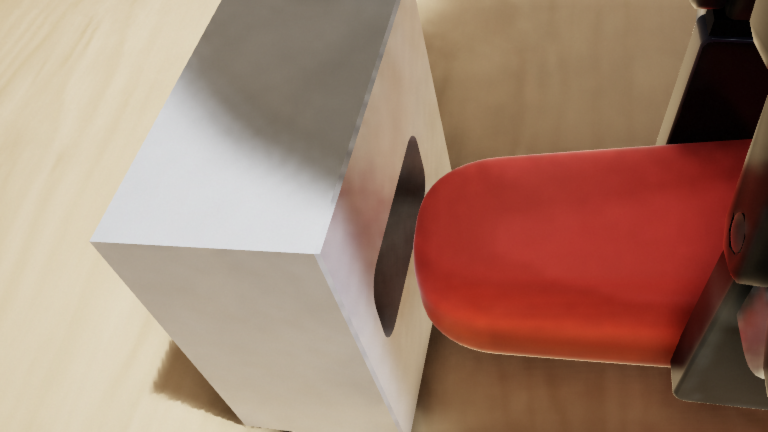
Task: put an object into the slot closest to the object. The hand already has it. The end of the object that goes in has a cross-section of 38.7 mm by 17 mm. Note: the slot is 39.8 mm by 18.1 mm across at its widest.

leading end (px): x=419, y=250
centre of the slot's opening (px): x=401, y=232
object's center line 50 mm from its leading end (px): x=701, y=248
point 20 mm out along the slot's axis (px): x=506, y=236
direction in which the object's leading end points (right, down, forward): [-0.97, 0.02, 0.25]
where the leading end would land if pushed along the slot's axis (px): x=401, y=249

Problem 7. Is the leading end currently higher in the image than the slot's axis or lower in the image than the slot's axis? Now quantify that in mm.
lower, 3 mm

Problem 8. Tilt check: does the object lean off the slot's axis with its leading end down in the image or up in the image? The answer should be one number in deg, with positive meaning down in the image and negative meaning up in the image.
3

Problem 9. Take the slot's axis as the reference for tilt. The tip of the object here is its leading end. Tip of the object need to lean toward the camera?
No

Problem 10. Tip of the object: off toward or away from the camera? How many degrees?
Toward, 2°

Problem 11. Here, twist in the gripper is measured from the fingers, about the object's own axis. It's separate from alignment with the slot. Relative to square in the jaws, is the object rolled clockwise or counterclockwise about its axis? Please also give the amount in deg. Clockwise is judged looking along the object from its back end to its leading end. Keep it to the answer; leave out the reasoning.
counterclockwise, 1 degree

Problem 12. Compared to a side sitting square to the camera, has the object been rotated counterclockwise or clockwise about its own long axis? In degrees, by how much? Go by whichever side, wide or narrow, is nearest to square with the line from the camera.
clockwise, 35 degrees

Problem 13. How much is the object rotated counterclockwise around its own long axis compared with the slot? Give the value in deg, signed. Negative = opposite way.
1
